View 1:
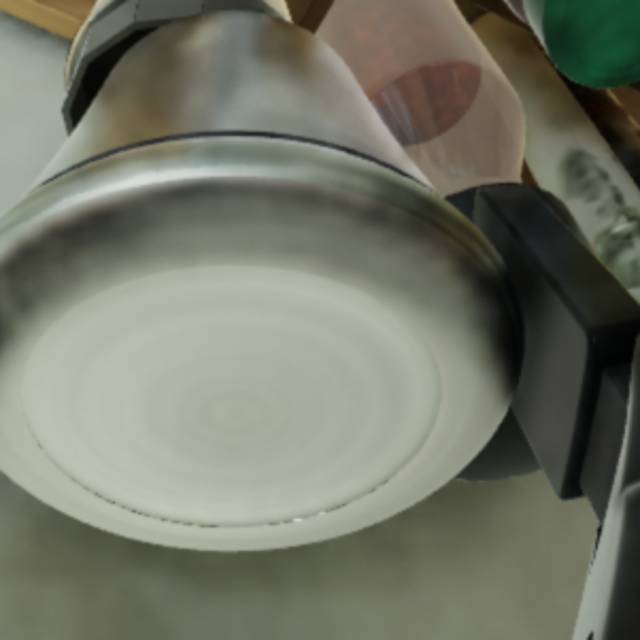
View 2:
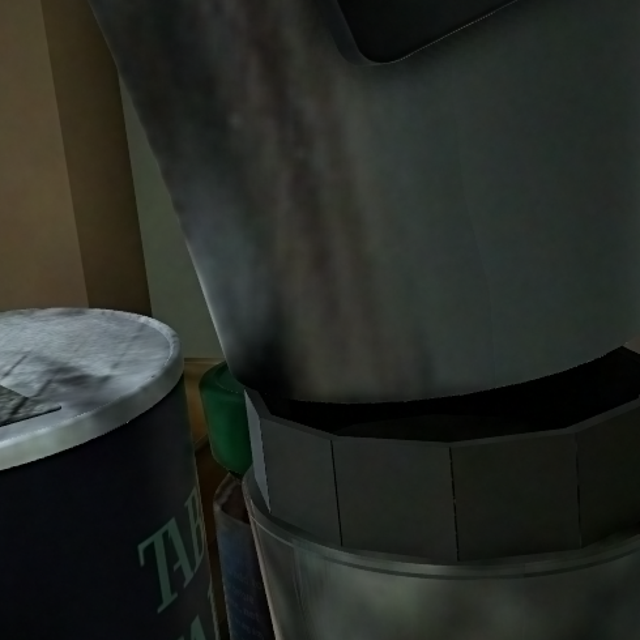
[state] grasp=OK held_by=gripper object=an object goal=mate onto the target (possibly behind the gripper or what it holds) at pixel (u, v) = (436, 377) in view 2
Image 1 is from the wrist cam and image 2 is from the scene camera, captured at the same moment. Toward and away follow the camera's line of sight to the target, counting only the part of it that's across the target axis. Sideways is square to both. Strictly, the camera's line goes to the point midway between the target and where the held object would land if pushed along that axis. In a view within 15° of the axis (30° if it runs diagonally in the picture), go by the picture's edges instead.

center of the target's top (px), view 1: (184, 126)
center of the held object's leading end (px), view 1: (230, 139)
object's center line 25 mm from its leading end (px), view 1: (231, 225)
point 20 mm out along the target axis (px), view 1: (180, 198)
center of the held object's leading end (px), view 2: (422, 331)
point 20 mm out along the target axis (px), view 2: (424, 208)
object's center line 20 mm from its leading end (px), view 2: (395, 174)
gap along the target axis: 3 mm
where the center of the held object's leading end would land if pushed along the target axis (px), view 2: (424, 357)
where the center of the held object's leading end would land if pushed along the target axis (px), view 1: (230, 128)
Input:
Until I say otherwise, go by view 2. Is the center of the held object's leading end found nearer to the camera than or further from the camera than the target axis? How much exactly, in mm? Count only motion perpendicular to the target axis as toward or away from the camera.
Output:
further, 8 mm
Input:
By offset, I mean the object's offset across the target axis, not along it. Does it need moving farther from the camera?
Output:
No.
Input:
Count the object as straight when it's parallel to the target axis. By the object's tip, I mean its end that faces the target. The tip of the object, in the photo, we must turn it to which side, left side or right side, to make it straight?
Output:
left
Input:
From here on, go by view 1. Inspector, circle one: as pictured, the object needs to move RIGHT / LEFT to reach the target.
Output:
Left
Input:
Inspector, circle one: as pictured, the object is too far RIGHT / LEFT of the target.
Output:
Right
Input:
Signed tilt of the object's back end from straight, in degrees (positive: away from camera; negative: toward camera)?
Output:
-5°
